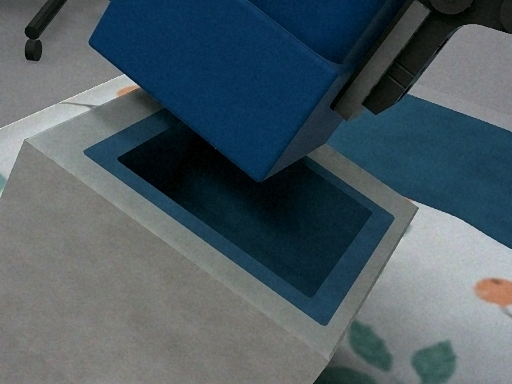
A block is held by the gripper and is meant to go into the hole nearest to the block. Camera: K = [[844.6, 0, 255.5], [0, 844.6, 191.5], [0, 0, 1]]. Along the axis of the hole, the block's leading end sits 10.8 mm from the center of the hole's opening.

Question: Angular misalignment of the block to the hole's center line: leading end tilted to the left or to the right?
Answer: left
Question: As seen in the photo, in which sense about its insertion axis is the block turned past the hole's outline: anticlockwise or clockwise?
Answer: clockwise
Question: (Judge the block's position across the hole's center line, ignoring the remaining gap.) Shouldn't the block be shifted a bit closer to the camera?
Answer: Yes
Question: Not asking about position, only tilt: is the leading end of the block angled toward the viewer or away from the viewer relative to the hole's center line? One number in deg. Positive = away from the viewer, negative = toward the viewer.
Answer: -5
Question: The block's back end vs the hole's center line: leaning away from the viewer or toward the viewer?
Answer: away
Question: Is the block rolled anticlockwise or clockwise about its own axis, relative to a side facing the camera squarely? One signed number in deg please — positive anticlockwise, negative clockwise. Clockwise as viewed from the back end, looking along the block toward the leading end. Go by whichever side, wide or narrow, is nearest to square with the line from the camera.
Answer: -15
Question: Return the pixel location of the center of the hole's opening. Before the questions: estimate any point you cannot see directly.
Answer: [256, 188]
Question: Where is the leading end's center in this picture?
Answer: [215, 99]
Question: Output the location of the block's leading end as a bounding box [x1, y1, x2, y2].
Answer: [84, 32, 324, 185]
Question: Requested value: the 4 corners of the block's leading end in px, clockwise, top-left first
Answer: [84, 43], [182, 32], [324, 145], [258, 185]
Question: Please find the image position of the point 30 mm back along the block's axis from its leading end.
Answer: [269, 18]
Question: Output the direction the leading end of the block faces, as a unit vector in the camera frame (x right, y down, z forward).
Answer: [-0.54, 0.75, 0.39]
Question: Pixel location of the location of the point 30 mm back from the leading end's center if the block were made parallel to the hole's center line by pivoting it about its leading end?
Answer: [260, 15]
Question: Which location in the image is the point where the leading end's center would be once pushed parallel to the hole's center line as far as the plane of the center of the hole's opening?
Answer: [200, 127]
